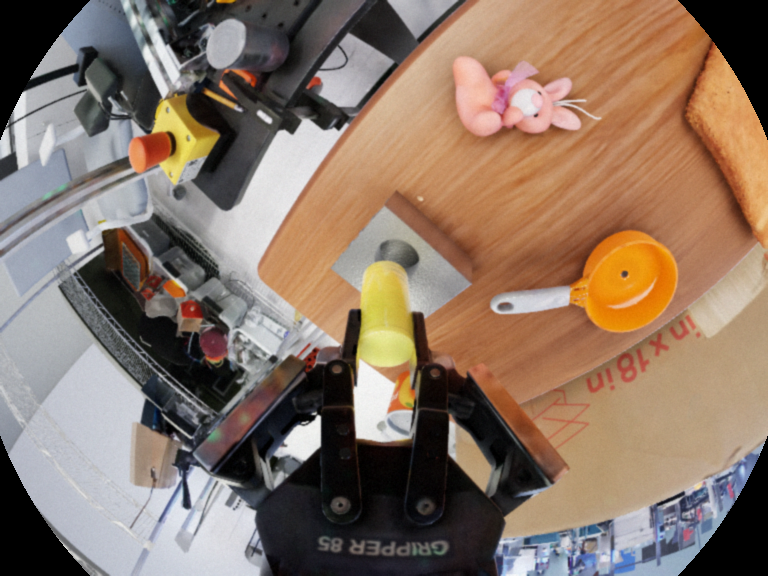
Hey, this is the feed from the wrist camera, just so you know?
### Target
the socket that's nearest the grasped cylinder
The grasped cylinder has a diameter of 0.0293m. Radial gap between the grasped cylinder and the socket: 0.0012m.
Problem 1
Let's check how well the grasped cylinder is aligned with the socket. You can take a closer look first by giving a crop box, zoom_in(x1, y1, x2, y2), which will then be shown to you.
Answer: zoom_in(330, 210, 490, 370)
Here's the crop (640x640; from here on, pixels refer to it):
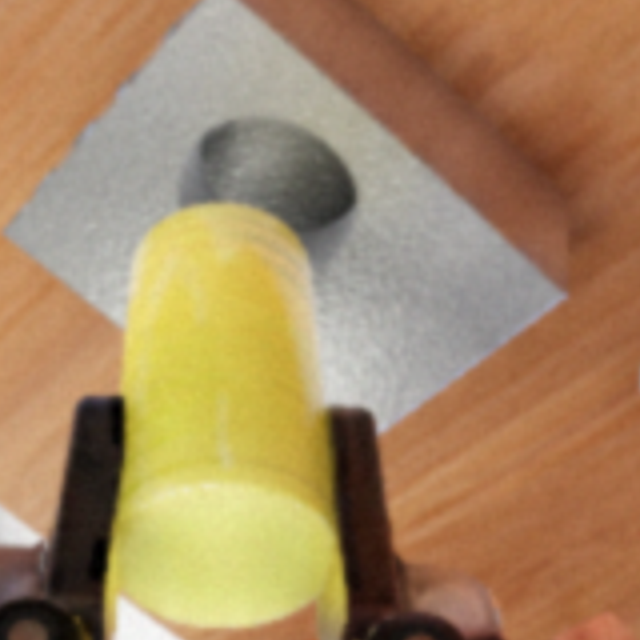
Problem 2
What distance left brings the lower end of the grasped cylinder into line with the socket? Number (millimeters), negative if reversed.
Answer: -1.9
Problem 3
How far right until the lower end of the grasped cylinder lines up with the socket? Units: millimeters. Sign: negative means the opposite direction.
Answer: 1.9
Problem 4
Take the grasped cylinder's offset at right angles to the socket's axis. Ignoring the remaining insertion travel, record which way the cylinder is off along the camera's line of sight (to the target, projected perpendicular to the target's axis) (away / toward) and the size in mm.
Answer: Away, 6.5 mm
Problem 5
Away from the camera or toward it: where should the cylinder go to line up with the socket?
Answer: Toward it
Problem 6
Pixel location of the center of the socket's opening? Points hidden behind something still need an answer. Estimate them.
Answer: (266, 200)
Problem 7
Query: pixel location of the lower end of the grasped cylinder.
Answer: (220, 275)
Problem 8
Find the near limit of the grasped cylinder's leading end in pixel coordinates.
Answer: (251, 204)
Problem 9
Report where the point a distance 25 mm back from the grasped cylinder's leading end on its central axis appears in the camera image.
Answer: (222, 377)
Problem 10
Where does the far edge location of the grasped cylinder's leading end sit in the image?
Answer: (193, 340)
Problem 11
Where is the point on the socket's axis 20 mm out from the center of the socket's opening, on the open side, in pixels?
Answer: (240, 261)
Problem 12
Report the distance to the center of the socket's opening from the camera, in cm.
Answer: 19.7 cm
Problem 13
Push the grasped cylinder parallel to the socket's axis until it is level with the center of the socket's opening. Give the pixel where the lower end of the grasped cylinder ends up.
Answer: (243, 224)
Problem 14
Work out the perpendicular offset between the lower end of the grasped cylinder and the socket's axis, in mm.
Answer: 6.7
